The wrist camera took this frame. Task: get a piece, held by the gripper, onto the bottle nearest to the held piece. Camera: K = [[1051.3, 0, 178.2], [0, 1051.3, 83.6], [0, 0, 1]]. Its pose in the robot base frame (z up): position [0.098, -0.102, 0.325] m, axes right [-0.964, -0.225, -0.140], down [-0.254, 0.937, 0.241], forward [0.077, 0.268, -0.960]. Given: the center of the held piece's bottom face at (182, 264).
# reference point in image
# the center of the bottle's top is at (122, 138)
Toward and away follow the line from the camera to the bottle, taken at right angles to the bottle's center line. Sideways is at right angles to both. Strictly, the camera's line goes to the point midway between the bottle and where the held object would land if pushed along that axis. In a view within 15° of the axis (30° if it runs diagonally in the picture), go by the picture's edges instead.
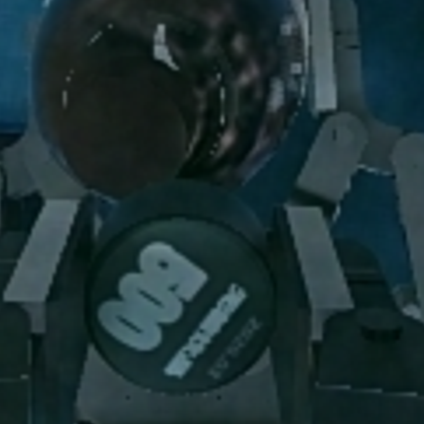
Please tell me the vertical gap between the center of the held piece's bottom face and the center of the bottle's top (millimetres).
33

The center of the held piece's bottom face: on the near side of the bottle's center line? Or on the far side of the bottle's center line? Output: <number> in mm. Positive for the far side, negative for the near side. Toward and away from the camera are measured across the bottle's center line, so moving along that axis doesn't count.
2

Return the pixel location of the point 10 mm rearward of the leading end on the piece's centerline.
(180, 292)

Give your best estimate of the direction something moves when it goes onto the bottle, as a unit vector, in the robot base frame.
[0.00, 0.00, -1.00]

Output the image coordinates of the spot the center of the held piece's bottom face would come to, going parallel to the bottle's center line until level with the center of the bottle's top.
(206, 192)

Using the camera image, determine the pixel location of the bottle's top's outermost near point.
(149, 81)

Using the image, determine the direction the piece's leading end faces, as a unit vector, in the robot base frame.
[0.12, 0.02, -0.99]

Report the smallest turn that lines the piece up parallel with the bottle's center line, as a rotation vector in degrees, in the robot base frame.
[-1, 7, 0]

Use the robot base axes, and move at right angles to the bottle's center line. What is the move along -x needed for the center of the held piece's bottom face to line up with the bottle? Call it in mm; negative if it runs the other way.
-17

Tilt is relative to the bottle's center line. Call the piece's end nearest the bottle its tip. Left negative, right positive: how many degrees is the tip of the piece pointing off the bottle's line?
-6.4°

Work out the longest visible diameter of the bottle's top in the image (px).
131

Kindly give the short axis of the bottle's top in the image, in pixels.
122

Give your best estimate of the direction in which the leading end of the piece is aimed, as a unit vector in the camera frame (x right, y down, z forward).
[0.02, -0.25, 0.97]

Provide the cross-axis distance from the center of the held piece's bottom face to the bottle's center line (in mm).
18
